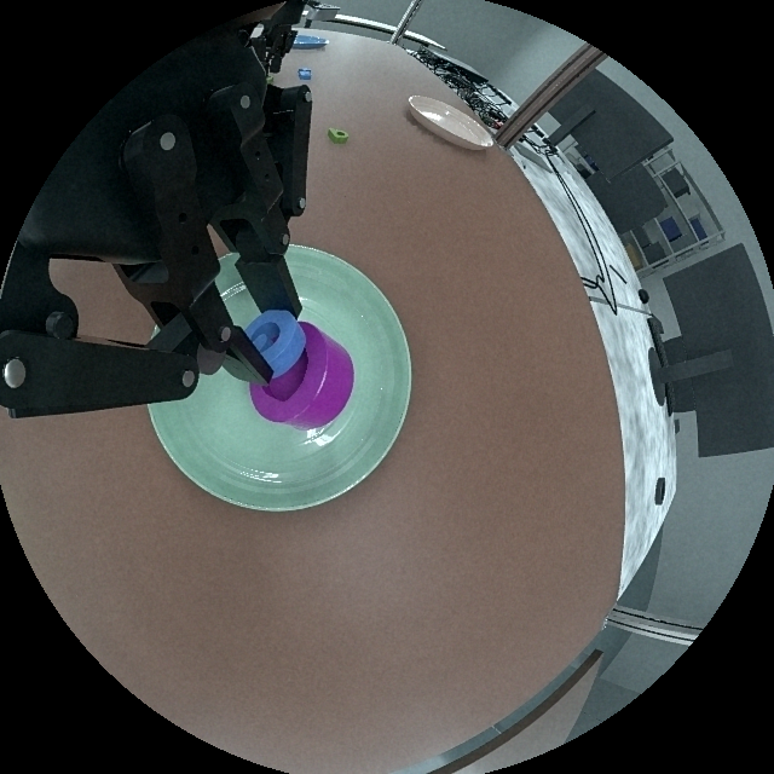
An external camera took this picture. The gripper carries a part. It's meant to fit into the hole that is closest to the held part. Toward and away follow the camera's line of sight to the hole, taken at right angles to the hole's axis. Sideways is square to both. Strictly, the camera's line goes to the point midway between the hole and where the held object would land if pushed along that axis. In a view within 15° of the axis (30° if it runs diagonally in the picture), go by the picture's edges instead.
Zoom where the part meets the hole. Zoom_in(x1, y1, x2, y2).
zoom_in(180, 260, 360, 440)
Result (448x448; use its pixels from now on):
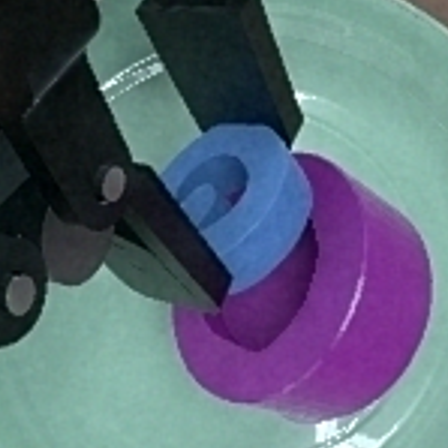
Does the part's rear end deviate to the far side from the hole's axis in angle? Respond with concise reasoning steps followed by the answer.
Leading end at (243, 220)
10 mm back along its center line: (218, 192)
If it were straight, that would be at (208, 202)
The difference has a component of 3.2 px to the near side
At about 3.14 px/mm, that's 3.2 / 3.14 = 1.0 mm
Its rear end leans asin(1.0 / 10) = 6° that way, so its leading end points to the far side
=> No
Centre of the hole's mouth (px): (257, 271)
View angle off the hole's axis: 47°
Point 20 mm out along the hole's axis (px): (187, 239)
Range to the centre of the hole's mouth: 14.3 cm
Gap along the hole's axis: 7.6 mm
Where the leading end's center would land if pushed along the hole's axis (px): (267, 233)
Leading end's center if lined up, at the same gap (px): (232, 259)
